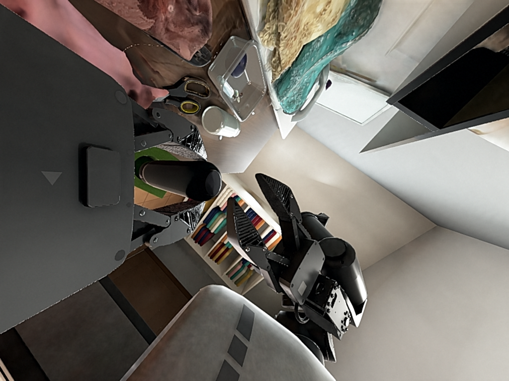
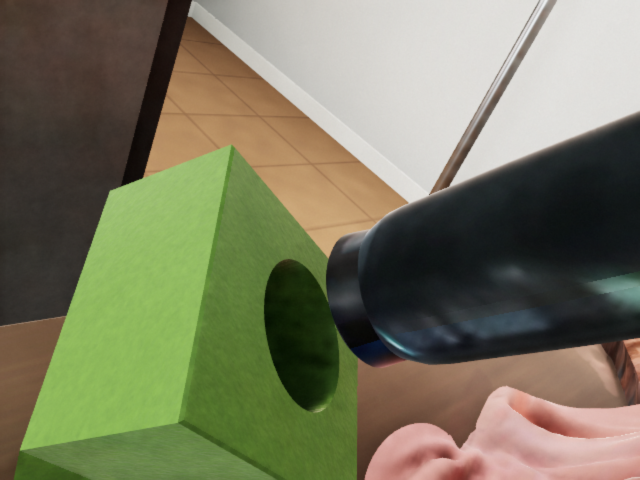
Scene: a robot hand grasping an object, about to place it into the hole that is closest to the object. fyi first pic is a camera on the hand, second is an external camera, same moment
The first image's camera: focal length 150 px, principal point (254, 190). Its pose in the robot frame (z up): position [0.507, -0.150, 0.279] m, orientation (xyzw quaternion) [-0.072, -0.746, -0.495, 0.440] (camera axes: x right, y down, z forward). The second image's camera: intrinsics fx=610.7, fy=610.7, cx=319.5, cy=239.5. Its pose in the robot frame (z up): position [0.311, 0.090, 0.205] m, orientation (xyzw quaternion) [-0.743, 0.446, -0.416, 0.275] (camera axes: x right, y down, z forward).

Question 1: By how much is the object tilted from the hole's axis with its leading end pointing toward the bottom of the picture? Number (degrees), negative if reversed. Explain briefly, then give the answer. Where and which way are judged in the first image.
Leading end at (152, 172)
50 mm back along its center line: (171, 176)
If it were straight, that would be at (164, 175)
The difference has a component of 1.3 px toward the bottom of the picture
At about 0.72 px/mm, that's 1.3 / 0.72 = 1.8 mm
Its back end leans asin(1.8 / 50) = 2° that way, so its leading end points toward the top of the picture
=> -2
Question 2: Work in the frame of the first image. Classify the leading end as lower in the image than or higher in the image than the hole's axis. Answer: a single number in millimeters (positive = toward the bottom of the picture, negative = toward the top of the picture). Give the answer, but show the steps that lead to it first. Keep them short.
Leading end at (152, 172), hole at (149, 168)
Gap along the axis ≈ 19.7 mm
Pushed straight in, it lands at (148, 172)
Its miss has a component of 3.2 px toward the bottom of the picture
Scale that way ≈ 0.61 px/mm
Offset = 3.2 / 0.61 = 5.2 mm
=> 5.2
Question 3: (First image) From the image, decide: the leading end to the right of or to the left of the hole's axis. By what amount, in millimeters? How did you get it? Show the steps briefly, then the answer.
Leading end at (152, 172), hole at (149, 168)
Gap along the axis ≈ 19.7 mm
Pushed straight in, it lands at (148, 172)
Its miss has a component of 1.1 px to the left
Scale that way ≈ 0.71 px/mm
Offset = 1.1 / 0.71 = 1.5 mm
=> 1.5 mm left
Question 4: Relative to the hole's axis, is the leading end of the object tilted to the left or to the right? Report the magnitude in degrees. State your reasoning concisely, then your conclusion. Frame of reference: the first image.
Leading end at (152, 172)
50 mm back along its center line: (171, 176)
If it were straight, that would be at (164, 175)
The difference has a component of 7.6 px to the right
At about 0.78 px/mm, that's 7.6 / 0.78 = 9.7 mm
Its back end leans asin(9.7 / 50) = 11° that way, so its leading end points to the left
=> 11° left
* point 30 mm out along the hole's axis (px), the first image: (155, 169)
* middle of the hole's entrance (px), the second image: (305, 333)
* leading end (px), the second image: (366, 299)
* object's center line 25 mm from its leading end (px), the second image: (448, 277)
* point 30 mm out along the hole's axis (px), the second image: (405, 311)
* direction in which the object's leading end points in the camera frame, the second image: [-0.78, 0.28, 0.56]
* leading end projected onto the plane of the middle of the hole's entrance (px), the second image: (302, 314)
